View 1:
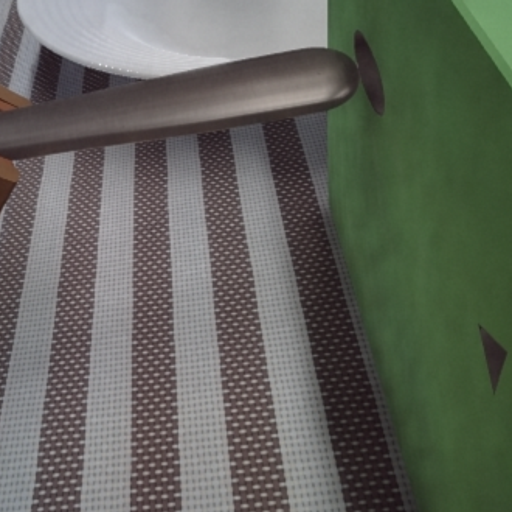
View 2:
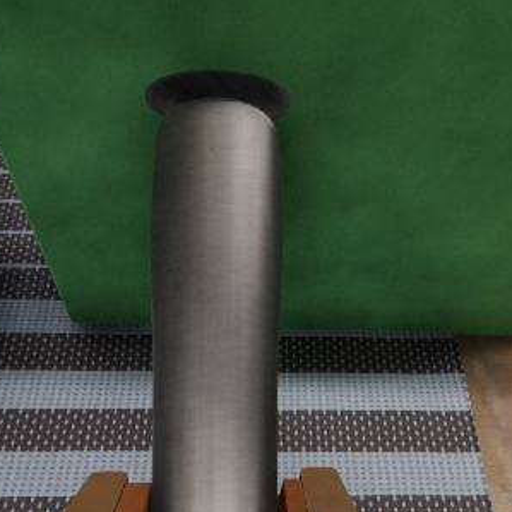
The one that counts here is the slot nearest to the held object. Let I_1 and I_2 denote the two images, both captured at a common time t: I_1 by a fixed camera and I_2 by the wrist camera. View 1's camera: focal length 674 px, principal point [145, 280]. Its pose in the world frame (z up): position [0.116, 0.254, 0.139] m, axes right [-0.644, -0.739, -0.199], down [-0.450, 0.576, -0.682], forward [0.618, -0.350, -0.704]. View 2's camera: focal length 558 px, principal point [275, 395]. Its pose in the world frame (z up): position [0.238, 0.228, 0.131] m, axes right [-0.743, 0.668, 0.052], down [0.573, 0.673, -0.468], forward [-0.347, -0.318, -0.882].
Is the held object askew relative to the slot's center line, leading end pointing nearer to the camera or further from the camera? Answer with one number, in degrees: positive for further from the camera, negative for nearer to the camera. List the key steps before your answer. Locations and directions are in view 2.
Leading end at [219, 104]
50 mm back along its center line: [213, 357]
If it were straight, that would be at [206, 359]
The difference has a component of 2.0 px nearer to the camera
At about 4.18 px/mm, that's 2.0 / 4.18 = 0.5 mm
Its rear end leans asin(0.5 / 50) = 1° that way, so its leading end points further from the camera
=> 1
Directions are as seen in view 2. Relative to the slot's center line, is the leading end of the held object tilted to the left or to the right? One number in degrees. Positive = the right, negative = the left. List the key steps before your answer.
Leading end at [219, 104]
50 mm back along its center line: [213, 357]
If it were straight, that would be at [206, 359]
The difference has a component of 6.2 px to the right
At about 8.02 px/mm, that's 6.2 / 8.02 = 0.8 mm
Its rear end leans asin(0.8 / 50) = 1° that way, so its leading end points to the left
=> -1
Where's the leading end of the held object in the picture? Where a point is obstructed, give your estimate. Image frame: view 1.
[357, 70]
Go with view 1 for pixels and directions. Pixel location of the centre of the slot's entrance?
[368, 71]
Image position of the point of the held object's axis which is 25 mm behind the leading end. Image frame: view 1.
[222, 95]
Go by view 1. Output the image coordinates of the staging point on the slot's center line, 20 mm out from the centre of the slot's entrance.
[259, 90]
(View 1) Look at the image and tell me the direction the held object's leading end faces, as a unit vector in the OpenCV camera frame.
[0.98, -0.15, -0.12]
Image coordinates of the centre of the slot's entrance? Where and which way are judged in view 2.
[218, 100]
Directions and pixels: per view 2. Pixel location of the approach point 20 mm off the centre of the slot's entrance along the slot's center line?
[214, 183]
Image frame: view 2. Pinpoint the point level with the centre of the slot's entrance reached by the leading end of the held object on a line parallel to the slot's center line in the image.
[219, 96]
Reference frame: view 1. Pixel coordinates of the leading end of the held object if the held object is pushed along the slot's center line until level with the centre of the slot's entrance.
[368, 68]
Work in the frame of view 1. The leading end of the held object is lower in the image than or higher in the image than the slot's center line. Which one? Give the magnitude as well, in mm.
Higher, 0.4 mm
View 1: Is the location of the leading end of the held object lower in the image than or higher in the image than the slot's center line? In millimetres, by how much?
Higher, 0.4 mm
